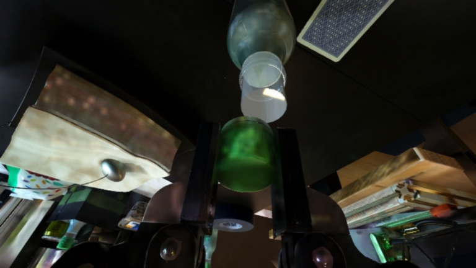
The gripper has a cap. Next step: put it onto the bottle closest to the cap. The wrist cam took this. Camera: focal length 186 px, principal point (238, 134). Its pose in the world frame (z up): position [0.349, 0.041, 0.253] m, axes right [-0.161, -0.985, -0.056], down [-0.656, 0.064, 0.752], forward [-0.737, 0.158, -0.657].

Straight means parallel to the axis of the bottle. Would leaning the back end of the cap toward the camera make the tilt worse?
Yes
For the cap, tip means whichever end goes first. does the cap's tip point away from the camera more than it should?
yes
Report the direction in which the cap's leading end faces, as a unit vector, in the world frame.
[-0.13, 0.03, -0.99]
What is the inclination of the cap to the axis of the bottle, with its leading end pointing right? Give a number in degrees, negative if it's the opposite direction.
-1
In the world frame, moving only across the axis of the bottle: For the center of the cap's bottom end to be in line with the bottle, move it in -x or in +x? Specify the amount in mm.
+x, 10 mm
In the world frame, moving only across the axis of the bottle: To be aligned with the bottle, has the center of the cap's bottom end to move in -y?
yes
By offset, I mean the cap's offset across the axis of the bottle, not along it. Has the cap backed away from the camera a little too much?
Yes
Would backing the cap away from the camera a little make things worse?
Yes
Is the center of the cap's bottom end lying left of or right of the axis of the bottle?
left
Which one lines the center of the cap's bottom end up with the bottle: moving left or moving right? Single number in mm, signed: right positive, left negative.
+8
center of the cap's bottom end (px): (246, 137)
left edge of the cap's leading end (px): (220, 137)
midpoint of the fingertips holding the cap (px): (246, 137)
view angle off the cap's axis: 42°
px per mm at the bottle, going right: 2.2
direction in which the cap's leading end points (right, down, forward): [0.05, -0.66, 0.75]
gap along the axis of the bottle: 8 mm
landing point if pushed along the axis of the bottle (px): (247, 124)
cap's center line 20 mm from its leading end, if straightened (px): (245, 174)
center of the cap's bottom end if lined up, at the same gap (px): (264, 120)
